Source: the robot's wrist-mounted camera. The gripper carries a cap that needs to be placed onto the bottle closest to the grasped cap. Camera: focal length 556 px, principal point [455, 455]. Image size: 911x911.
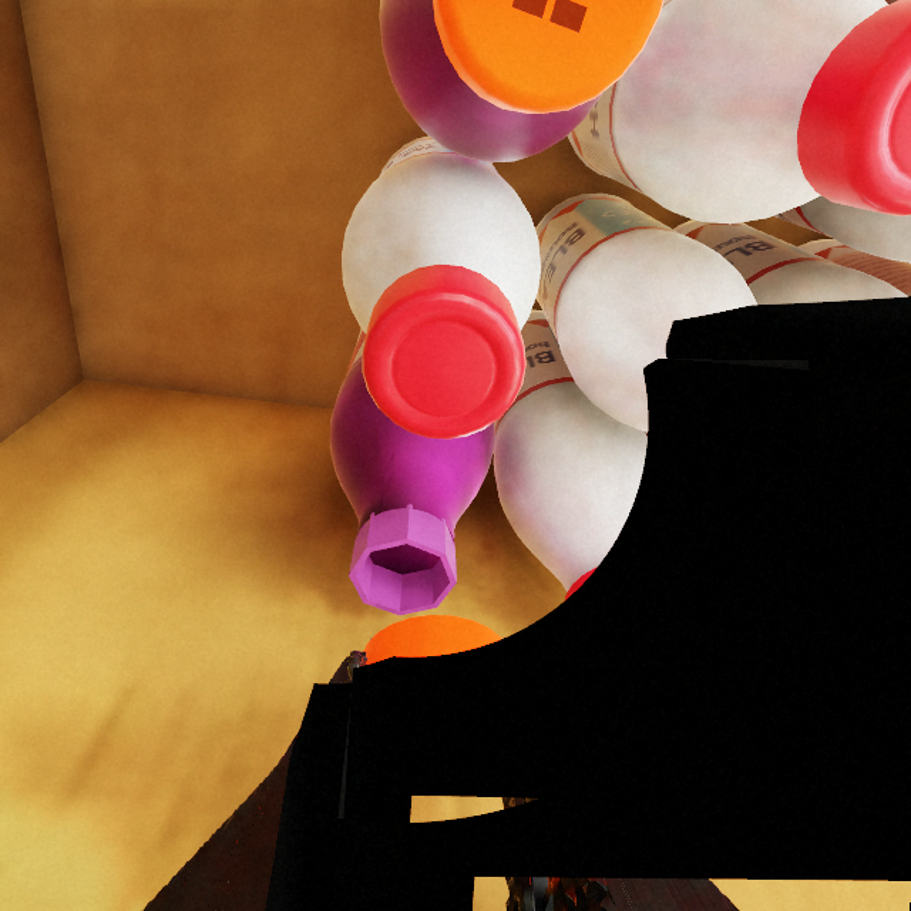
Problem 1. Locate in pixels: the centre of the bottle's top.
[403, 579]
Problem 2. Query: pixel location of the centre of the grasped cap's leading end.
[436, 665]
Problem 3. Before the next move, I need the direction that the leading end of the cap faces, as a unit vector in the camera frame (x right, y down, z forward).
[-0.02, -0.56, 0.83]
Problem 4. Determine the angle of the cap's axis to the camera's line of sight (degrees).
54°
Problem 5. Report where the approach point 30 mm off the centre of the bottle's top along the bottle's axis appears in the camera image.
[395, 696]
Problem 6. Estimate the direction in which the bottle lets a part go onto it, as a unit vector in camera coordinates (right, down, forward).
[-0.03, -0.55, 0.84]
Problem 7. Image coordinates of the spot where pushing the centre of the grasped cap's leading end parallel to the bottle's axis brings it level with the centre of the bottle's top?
[436, 583]
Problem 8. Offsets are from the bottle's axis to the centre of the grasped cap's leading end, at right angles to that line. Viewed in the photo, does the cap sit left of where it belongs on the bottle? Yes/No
No
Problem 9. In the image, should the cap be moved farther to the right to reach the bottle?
No
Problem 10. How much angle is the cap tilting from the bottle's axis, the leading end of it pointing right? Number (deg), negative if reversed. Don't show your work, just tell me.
0
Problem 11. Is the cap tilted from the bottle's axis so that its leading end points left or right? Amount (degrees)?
0°
